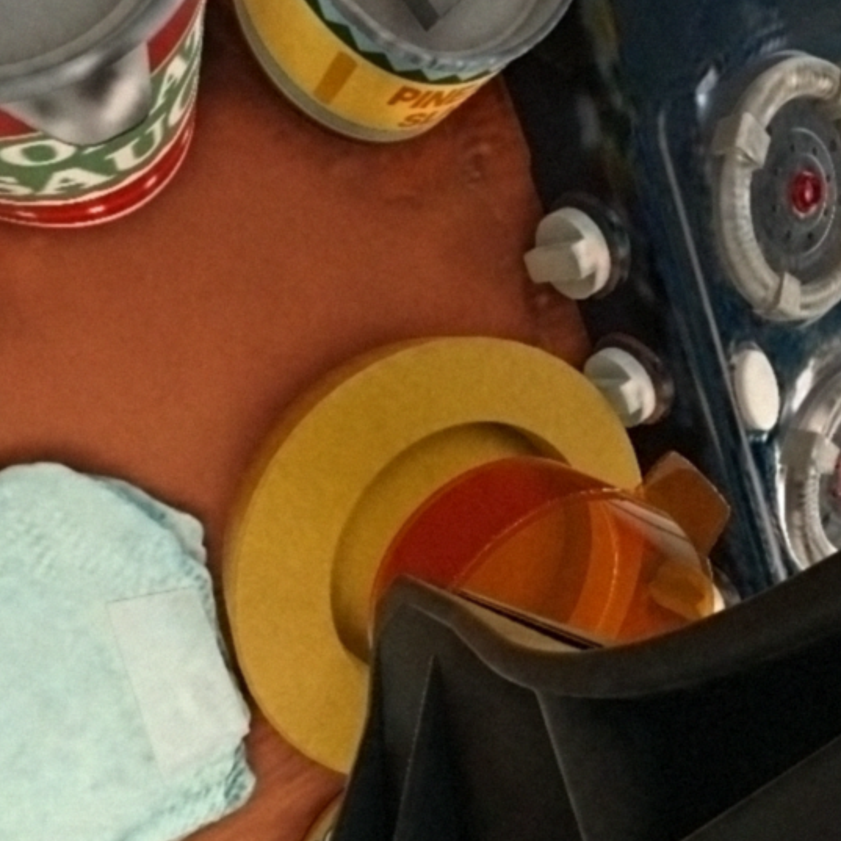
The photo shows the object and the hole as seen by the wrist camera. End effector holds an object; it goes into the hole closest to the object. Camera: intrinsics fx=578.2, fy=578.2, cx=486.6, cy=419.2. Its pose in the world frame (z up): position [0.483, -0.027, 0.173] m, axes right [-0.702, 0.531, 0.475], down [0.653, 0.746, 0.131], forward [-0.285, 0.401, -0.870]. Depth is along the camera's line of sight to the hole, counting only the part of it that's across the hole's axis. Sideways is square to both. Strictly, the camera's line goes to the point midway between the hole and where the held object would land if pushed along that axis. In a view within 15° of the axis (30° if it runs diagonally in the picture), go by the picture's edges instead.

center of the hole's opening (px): [476, 565]
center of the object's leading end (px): [505, 591]
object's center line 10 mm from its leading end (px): [522, 608]
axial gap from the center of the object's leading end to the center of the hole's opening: 9 mm
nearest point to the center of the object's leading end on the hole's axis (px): [490, 576]
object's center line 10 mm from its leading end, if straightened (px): [523, 605]
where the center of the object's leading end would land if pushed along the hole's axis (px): [491, 580]
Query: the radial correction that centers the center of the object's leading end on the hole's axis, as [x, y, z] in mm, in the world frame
[0.5, -7.8, 0.0]
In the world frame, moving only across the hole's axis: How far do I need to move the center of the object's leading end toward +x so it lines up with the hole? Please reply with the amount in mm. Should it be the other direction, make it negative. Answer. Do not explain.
0
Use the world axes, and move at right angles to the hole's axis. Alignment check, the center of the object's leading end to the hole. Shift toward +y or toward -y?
-y
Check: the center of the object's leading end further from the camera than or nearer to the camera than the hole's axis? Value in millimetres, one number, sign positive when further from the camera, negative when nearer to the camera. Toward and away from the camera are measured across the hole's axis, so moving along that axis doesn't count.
8
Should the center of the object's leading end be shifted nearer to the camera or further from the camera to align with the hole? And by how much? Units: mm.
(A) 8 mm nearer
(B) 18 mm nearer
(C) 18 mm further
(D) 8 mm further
A
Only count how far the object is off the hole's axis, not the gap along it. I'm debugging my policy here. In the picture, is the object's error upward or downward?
Downward
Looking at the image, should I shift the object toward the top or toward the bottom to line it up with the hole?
Shift it toward the top of the image.
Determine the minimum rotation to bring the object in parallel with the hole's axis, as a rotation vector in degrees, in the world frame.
[3, -4, 0]
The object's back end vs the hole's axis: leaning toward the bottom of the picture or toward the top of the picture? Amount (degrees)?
down, 5°
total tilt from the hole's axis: 5°
